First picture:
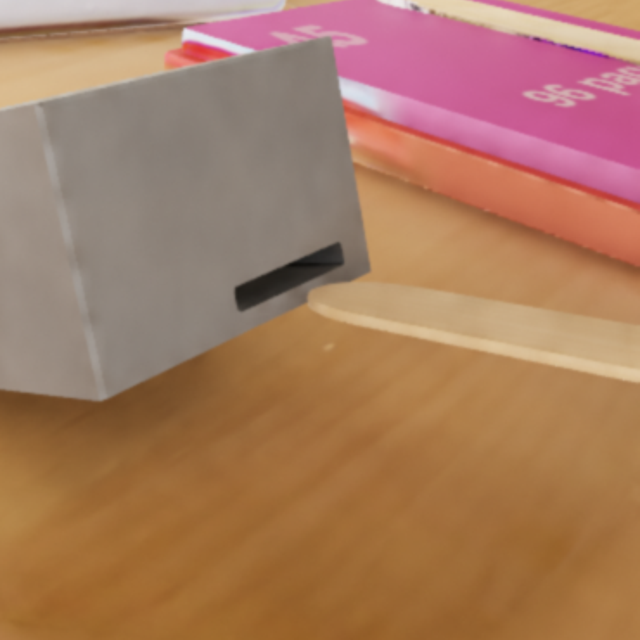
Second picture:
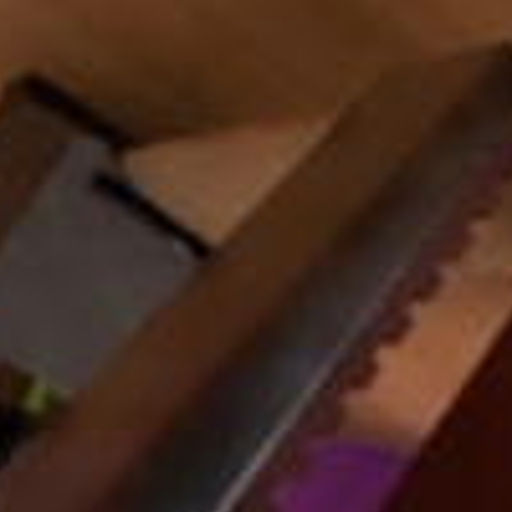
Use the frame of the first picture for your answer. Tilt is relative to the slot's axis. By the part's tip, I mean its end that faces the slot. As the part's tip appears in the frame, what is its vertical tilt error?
Tip tilted up
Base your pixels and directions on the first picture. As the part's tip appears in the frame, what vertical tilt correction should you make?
Tip tilted down
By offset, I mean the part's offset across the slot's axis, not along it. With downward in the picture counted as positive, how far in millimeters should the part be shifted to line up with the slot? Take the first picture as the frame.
-2.6 mm
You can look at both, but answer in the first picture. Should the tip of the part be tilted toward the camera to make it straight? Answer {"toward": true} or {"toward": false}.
{"toward": false}
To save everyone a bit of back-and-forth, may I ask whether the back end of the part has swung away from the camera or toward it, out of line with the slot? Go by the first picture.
Away
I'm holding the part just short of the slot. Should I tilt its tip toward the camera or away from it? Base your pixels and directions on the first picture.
Away from the camera.
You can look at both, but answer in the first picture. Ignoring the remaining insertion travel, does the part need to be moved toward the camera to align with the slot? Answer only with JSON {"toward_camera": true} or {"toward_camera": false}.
{"toward_camera": true}
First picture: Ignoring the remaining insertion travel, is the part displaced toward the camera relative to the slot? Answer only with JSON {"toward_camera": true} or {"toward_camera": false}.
{"toward_camera": false}
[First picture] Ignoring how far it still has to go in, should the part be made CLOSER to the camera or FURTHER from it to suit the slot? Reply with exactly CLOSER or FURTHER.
CLOSER
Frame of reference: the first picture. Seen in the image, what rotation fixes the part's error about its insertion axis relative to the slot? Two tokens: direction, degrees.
anticlockwise 8.7
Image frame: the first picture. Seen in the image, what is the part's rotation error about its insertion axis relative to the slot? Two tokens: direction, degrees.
clockwise 8.7
